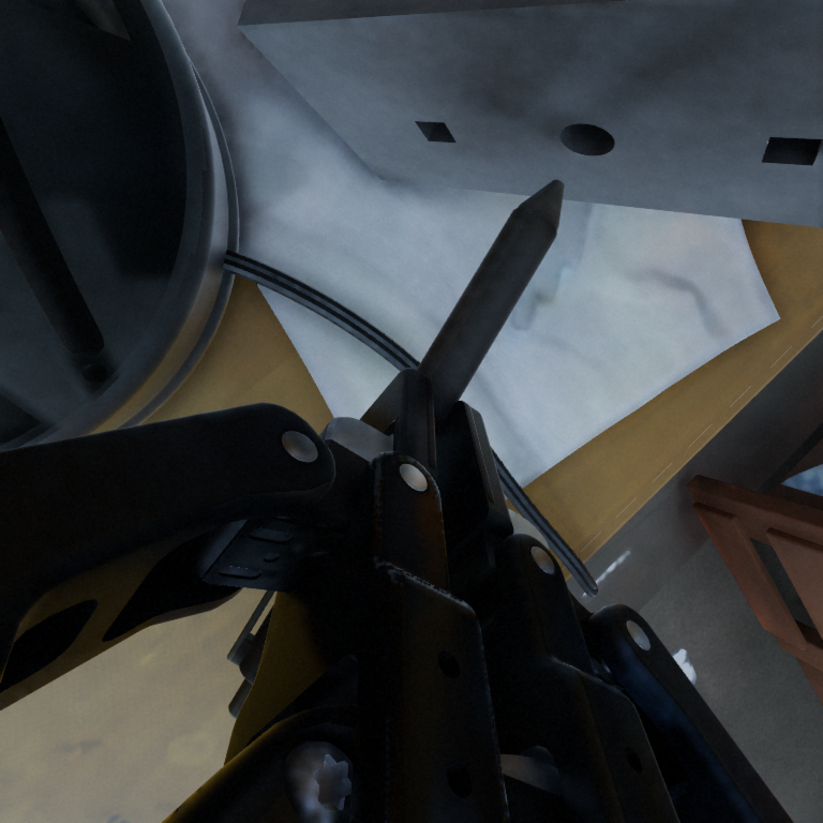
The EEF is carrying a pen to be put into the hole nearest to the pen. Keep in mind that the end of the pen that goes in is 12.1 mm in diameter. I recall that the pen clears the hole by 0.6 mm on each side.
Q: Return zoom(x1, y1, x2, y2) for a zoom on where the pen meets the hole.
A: zoom(340, 80, 730, 470)
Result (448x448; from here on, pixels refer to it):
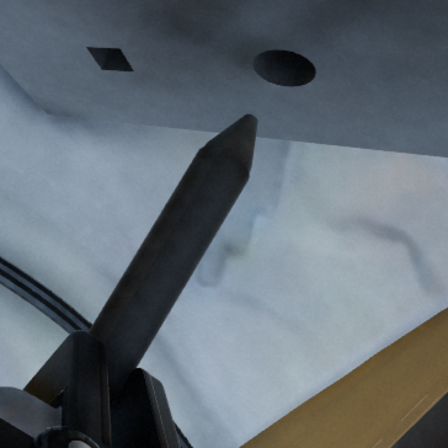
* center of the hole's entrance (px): (283, 69)
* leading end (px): (252, 117)
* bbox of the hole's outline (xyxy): [252, 49, 316, 86]
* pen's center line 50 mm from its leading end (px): (131, 318)
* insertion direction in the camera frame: [0.31, -0.95, -0.02]
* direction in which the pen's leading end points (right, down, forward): [0.52, -0.85, 0.08]
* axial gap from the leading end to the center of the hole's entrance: 12.2 mm
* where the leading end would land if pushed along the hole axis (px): (270, 61)
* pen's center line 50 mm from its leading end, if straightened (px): (176, 344)
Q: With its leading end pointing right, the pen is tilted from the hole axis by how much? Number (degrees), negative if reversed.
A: 12
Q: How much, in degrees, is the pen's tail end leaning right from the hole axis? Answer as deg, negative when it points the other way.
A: -12
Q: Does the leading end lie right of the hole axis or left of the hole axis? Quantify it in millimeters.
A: left, 3.1 mm
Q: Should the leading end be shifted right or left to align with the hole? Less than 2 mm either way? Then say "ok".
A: right
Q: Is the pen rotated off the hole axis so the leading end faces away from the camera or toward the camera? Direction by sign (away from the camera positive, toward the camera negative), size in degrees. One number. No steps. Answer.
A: 8
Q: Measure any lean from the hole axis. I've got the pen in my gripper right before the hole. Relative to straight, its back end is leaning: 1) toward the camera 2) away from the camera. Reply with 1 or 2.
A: 1
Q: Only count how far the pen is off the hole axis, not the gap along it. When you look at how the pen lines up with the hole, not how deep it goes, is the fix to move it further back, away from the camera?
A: Yes
